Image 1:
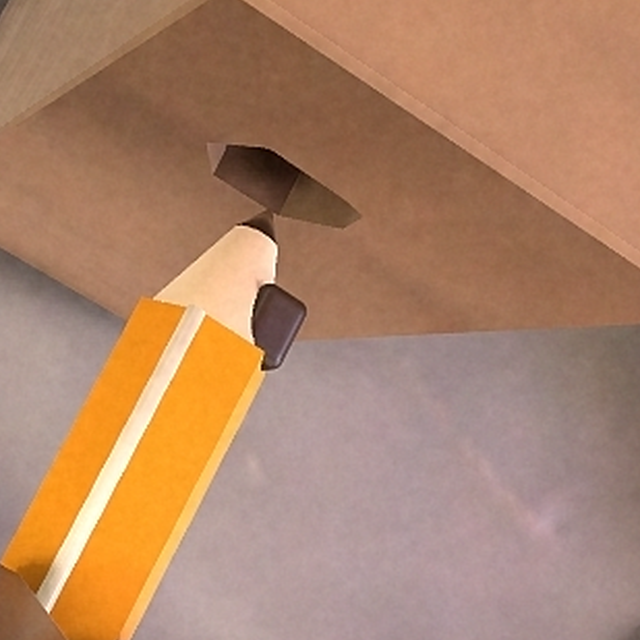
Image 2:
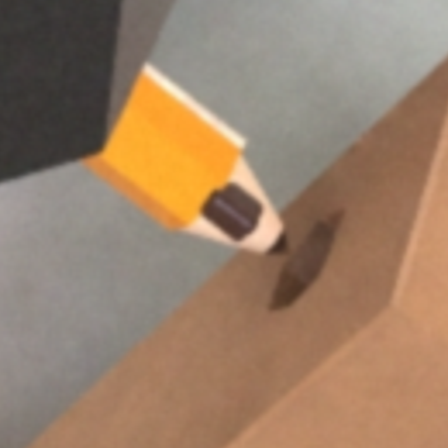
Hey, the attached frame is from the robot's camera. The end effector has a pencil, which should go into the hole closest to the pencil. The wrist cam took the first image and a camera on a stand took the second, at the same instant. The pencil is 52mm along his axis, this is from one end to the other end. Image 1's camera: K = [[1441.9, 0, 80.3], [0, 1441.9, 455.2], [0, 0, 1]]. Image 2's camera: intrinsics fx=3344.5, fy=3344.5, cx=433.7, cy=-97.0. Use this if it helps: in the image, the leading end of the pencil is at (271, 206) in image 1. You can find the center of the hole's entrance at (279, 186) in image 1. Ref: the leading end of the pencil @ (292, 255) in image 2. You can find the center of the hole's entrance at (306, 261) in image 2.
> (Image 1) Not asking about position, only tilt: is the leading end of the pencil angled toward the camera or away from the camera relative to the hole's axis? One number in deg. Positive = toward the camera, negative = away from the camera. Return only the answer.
-4
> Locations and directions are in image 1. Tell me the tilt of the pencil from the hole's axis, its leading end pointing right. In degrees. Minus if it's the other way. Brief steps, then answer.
Leading end at (271, 206)
30 mm back along its center line: (61, 610)
If it were straight, that would be at (66, 614)
The difference has a component of 6.4 px left
At about 15.77 px/mm, that's 6.4 / 15.77 = 0.4 mm
Its tail end leans asin(0.4 / 30) = 1° that way, so its leading end points right
=> 1
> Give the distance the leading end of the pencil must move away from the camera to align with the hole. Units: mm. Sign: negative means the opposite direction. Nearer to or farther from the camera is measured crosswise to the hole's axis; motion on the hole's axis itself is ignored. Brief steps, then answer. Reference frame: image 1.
Image 1: leading end at (271, 206), hole at (279, 186)
Image 2: leading end at (292, 255), hole at (306, 261)
Let g be the gap along the axis, d the offset away from image 1's camera, and s the offset to the right in image 1
s ≈ 0.2 mm
In image 1 it looks 1.4 mm out along the axis: 0.95 g + 0.31 d = 1.4
In image 2 it looks 0.2 mm across the axis (down is positive): 0.9 d + 0.43 s = 0.2
Solving: g = 1.4 mm, d = 0.1 mm
=> -0.1
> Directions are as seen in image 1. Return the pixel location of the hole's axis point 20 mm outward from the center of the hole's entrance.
(143, 455)
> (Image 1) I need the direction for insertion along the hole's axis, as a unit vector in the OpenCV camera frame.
[0.45, -0.89, 0.09]
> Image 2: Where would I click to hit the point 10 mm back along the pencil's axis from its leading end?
(206, 188)
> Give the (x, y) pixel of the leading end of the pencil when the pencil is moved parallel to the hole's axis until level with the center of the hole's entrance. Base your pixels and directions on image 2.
(305, 263)
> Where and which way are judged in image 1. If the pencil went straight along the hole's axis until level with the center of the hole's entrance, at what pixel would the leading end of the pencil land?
(281, 188)
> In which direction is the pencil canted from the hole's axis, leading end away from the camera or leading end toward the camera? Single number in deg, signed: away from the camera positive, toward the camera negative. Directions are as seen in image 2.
1
